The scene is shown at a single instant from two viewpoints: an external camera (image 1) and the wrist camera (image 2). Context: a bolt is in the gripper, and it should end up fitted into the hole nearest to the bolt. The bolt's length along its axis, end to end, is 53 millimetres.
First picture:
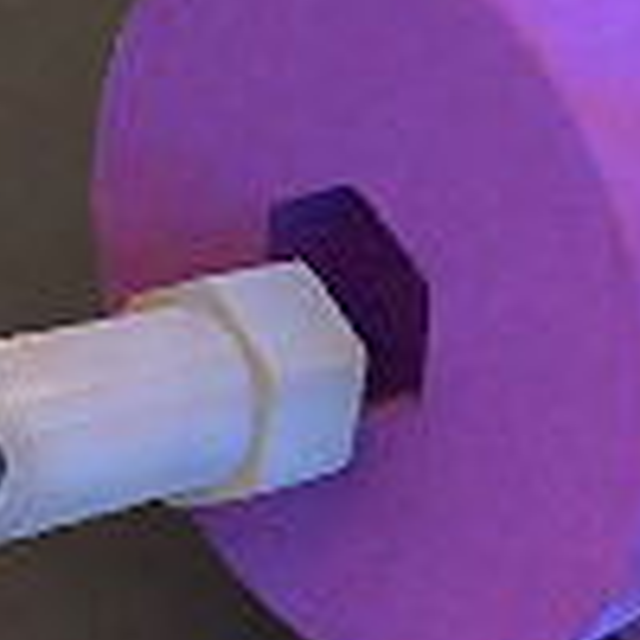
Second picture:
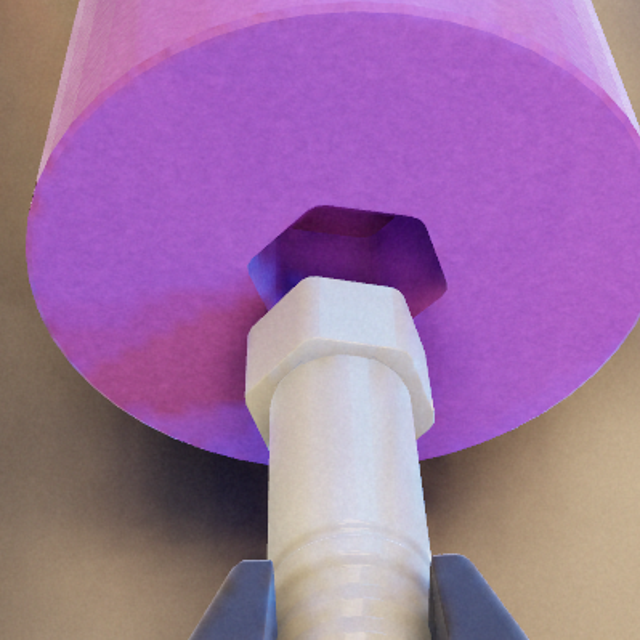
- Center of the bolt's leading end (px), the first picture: (283, 372)
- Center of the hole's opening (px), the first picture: (343, 305)
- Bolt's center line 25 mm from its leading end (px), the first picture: (52, 427)
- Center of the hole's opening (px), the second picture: (348, 277)
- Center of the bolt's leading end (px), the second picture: (337, 345)
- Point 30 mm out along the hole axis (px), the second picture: (363, 502)
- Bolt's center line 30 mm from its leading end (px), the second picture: (348, 547)
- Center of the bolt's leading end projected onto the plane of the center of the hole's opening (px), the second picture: (336, 326)
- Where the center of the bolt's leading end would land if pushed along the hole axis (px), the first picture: (309, 362)
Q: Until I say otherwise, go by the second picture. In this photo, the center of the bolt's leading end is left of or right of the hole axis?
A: Left
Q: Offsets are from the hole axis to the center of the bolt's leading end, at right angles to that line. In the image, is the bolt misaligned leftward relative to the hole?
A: Yes
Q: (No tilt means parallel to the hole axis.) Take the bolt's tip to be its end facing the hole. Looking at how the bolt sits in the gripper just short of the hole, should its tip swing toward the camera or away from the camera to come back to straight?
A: Its tip should swing 8.9° toward the camera.
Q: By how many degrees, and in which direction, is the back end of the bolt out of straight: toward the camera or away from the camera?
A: 8.9°, toward the camera
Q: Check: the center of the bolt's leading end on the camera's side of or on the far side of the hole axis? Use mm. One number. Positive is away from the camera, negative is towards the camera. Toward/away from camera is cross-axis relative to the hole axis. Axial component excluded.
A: 7.9
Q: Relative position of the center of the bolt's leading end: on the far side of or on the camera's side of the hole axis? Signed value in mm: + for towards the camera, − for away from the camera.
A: -7.9
